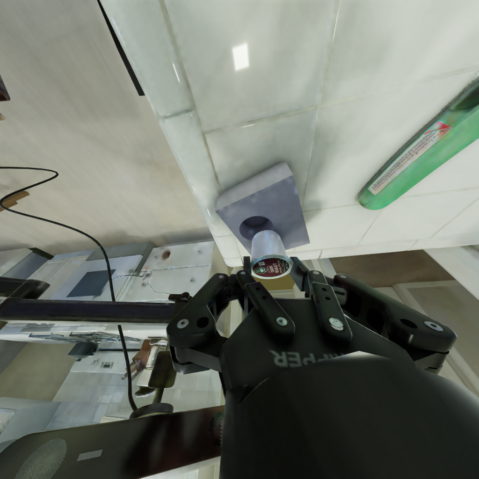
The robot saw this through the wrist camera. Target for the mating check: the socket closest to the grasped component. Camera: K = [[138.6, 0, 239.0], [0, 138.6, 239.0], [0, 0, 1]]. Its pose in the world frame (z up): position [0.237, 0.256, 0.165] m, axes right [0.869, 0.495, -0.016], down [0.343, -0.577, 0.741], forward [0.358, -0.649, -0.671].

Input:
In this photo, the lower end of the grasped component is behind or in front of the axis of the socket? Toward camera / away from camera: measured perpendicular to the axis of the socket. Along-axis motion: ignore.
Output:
behind

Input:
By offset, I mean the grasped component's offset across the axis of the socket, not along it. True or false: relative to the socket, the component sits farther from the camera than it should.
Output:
True

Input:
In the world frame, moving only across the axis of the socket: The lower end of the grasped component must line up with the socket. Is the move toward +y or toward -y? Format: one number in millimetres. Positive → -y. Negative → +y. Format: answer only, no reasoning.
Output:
-8

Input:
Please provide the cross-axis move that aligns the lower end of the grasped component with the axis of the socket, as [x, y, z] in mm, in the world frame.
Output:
[-21.0, 7.9, 0.0]

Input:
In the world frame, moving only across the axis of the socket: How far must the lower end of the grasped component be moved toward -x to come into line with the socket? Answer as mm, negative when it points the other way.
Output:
+21

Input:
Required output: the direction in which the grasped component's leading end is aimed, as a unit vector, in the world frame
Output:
[0.00, -0.02, -1.00]

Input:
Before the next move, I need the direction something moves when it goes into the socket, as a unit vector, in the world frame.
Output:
[0.00, 0.00, -1.00]
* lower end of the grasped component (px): (265, 238)
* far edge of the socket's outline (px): (257, 240)
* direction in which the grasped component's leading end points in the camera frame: [0.01, -0.73, 0.69]
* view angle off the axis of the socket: 44 degrees
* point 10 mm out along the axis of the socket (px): (256, 235)
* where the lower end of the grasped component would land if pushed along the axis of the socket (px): (265, 238)
